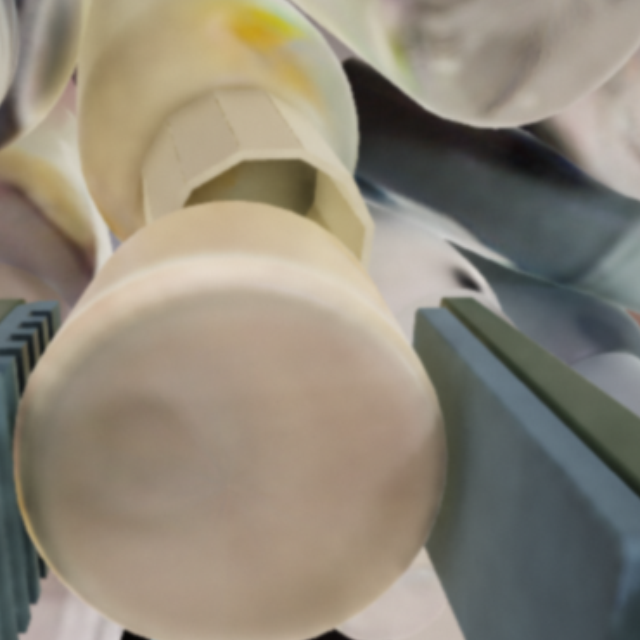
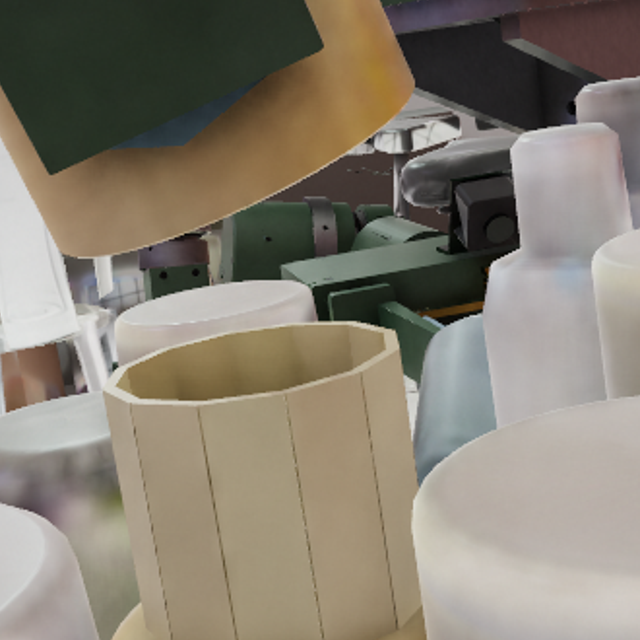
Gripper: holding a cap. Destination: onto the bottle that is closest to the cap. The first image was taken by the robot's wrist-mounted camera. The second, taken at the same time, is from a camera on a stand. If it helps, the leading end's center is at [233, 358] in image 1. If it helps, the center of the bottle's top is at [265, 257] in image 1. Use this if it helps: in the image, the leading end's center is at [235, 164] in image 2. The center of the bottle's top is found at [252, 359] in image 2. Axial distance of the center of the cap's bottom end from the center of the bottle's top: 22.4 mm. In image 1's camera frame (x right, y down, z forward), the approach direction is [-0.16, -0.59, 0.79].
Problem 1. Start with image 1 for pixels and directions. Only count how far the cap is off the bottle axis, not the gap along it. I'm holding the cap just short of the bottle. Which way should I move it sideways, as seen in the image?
Right.

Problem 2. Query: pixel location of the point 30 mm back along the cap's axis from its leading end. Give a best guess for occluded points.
[235, 472]

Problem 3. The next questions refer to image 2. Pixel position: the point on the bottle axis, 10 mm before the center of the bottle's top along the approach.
[238, 272]

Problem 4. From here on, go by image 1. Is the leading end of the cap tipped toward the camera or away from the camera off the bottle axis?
Away

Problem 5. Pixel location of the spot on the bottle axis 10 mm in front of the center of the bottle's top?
[279, 290]

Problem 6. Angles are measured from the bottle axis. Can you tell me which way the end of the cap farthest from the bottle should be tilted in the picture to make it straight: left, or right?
Right

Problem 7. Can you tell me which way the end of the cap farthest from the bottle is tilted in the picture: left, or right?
Left

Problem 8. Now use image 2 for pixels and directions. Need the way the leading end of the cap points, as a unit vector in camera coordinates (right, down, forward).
[0.41, 0.86, 0.30]

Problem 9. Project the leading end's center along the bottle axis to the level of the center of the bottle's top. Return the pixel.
[268, 375]

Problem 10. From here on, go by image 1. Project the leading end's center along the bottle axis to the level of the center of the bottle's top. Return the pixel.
[208, 273]

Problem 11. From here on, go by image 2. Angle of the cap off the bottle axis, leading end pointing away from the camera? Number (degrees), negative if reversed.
8

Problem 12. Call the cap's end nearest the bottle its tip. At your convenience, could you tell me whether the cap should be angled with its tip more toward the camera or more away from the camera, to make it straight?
Toward
